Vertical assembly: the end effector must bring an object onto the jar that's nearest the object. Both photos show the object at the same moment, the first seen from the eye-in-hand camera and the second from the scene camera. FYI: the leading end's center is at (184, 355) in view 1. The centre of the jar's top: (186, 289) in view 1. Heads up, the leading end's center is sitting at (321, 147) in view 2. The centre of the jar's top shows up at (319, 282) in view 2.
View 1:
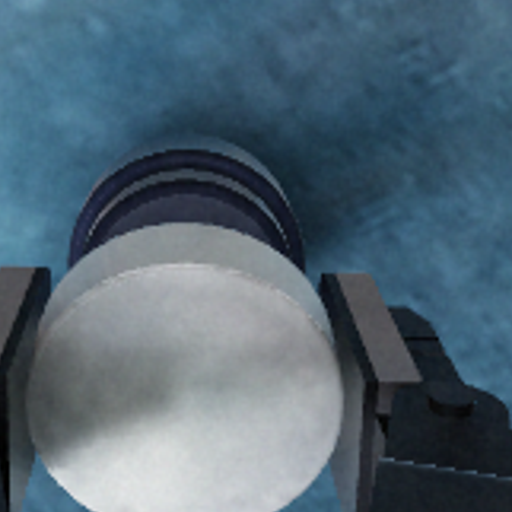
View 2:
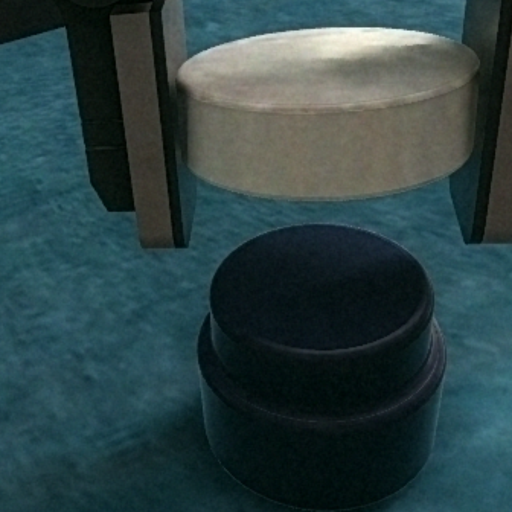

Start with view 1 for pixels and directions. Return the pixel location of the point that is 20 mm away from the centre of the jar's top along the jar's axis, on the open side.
(186, 333)

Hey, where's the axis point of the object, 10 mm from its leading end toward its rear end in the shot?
(184, 398)

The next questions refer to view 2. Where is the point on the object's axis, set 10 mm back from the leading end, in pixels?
(321, 78)

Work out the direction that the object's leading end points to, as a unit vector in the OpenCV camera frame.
[0.11, 0.89, 0.45]

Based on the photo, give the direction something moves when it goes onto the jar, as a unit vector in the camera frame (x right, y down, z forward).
[0.14, 0.78, 0.61]

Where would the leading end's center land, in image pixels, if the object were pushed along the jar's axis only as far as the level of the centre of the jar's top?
(319, 274)

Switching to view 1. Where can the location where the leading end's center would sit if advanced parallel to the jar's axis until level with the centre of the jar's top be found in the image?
(185, 301)

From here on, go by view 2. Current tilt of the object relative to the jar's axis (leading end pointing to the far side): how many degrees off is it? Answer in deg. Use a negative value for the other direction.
-11

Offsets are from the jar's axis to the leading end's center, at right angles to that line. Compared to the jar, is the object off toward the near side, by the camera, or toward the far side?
Toward the far side, 2 mm.

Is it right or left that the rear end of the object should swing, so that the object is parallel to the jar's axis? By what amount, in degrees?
Right, 1 deg
